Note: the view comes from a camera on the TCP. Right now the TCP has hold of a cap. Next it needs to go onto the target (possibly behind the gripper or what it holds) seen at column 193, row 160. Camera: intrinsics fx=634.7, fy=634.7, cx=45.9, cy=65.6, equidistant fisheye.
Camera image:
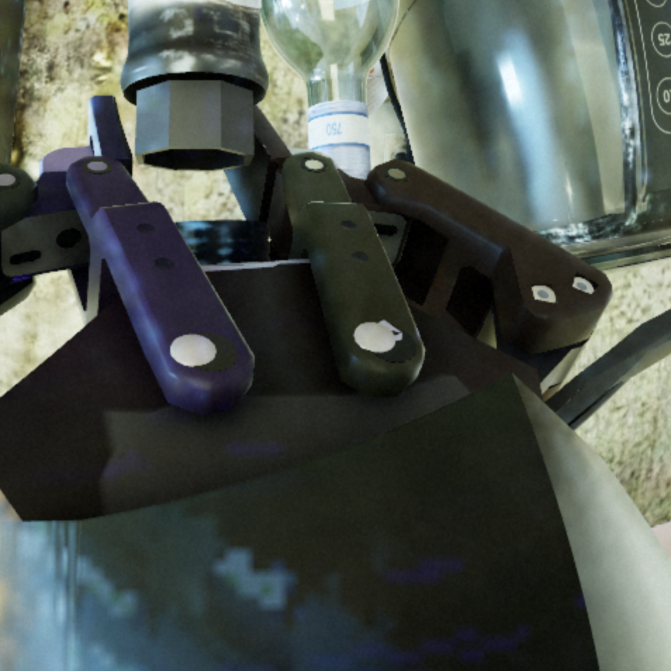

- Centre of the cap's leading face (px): (195,229)
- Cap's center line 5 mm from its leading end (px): (196,251)
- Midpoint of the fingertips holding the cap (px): (170,129)
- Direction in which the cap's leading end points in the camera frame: [0.02, -0.93, 0.36]
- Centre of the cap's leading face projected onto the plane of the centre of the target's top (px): (197,165)
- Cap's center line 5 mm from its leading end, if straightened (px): (194,251)
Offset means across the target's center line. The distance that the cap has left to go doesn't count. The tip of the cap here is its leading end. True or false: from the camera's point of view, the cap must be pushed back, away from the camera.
False
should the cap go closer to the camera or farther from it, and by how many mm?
closer to the camera, 5.3 mm
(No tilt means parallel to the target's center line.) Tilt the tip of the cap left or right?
Right
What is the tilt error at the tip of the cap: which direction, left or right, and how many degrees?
Left, 3.5°
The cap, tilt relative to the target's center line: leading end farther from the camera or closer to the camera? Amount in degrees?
0.7° farther
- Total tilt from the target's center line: 3.5°
